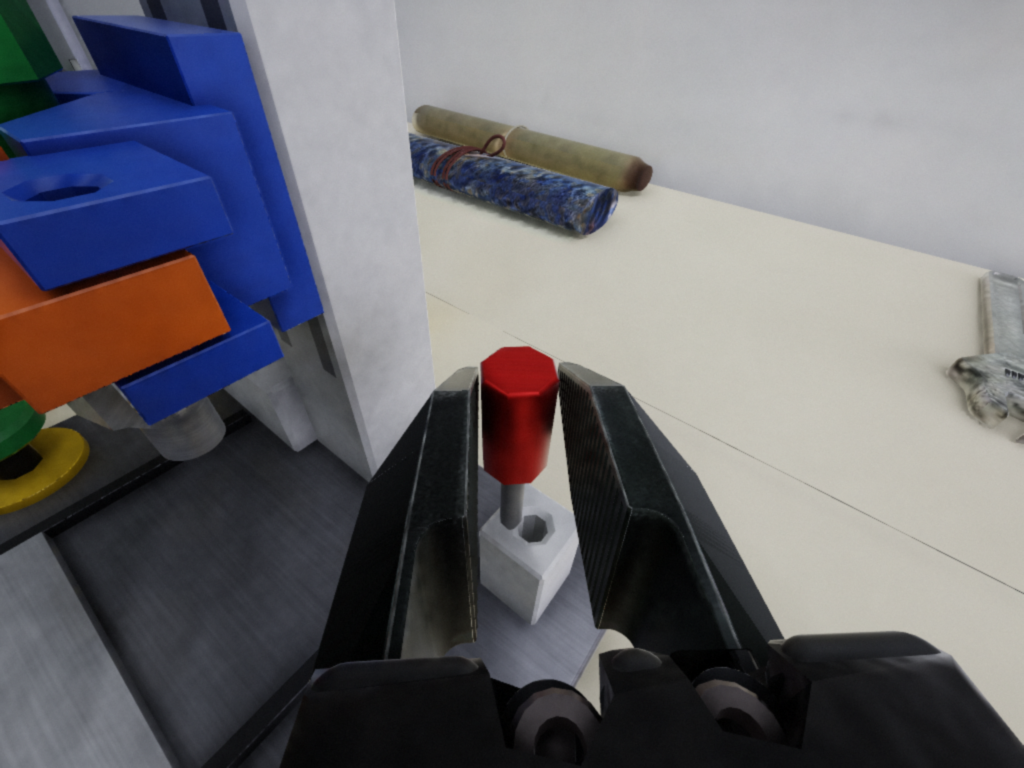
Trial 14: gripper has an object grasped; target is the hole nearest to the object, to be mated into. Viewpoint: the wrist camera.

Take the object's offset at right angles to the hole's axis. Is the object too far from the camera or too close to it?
Too close to the camera, by 3.0 mm.
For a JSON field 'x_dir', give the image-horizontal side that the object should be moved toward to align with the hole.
right
